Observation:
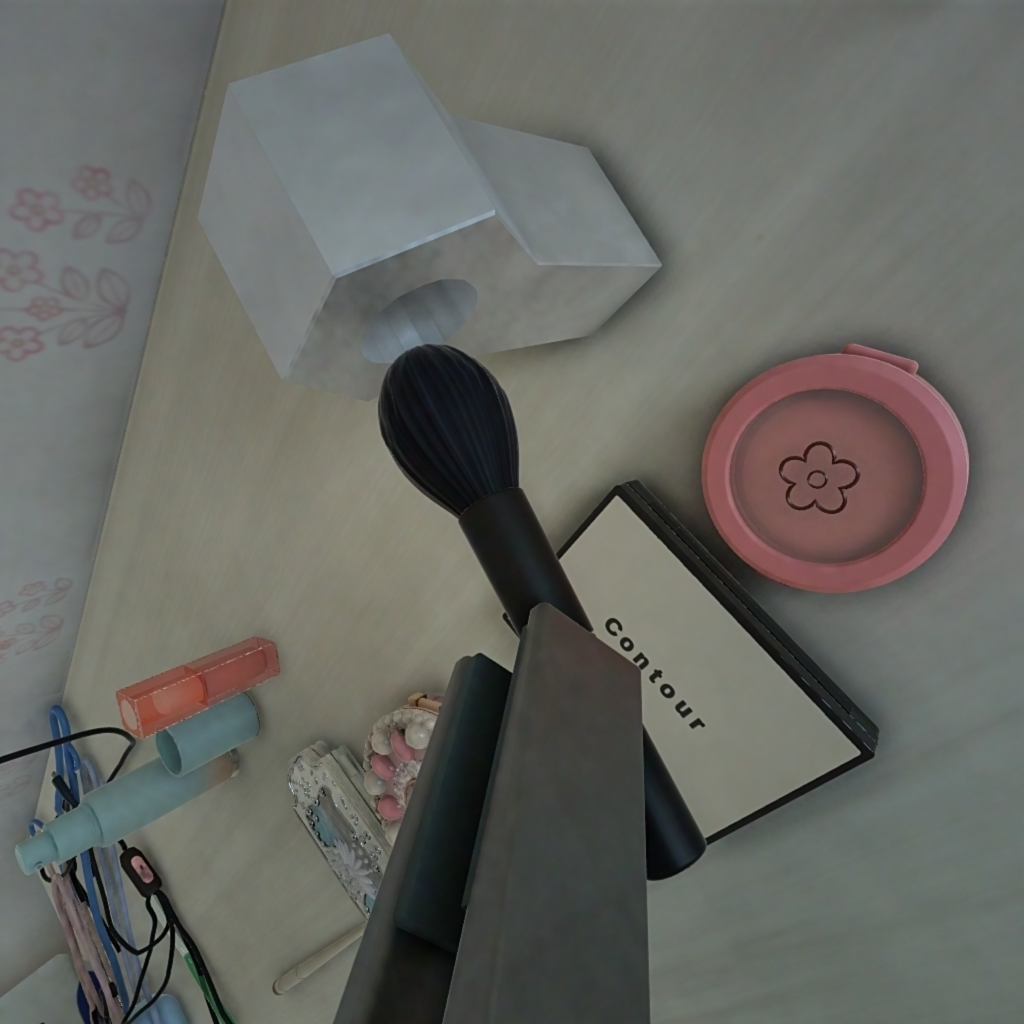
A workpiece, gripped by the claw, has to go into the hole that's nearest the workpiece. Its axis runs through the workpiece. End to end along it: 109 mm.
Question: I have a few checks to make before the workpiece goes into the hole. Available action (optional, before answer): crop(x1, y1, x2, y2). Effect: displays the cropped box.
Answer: crop(150, 270, 590, 710)
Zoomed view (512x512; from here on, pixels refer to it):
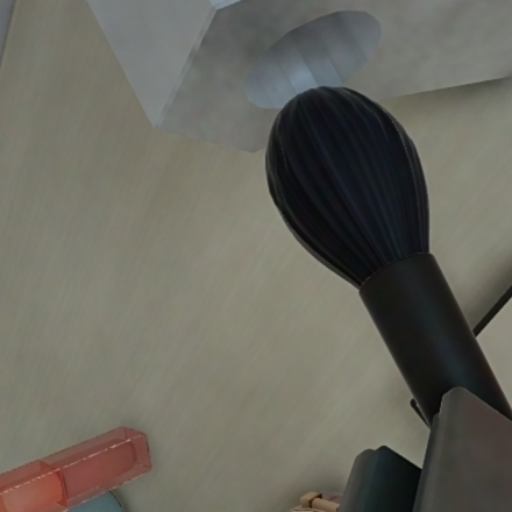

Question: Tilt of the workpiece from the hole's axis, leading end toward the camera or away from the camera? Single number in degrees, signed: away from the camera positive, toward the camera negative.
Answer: +8

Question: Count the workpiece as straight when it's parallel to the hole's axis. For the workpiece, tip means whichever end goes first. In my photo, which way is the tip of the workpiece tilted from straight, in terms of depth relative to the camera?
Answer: Away from the camera

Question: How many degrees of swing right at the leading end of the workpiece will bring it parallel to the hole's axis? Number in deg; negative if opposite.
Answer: -1

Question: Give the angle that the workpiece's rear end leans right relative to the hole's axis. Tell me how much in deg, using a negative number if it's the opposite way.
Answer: -1

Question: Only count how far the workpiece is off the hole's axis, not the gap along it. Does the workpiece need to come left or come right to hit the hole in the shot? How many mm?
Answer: Right, 5.0 mm

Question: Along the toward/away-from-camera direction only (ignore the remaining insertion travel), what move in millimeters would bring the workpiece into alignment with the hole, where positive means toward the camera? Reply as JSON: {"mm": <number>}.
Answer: {"mm": 2.2}

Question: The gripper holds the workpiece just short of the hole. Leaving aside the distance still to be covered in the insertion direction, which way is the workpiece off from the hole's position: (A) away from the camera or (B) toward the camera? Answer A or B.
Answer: A
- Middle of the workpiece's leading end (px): [306, 102]
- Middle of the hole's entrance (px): [315, 62]
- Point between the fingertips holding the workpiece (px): [460, 462]
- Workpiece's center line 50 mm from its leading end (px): [427, 335]
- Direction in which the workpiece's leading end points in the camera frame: [-0.45, -0.85, 0.28]
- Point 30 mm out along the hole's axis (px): [393, 200]
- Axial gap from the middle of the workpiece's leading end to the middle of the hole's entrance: 4.9 mm
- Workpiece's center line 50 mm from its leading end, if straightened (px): [437, 336]
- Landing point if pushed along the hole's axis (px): [294, 80]
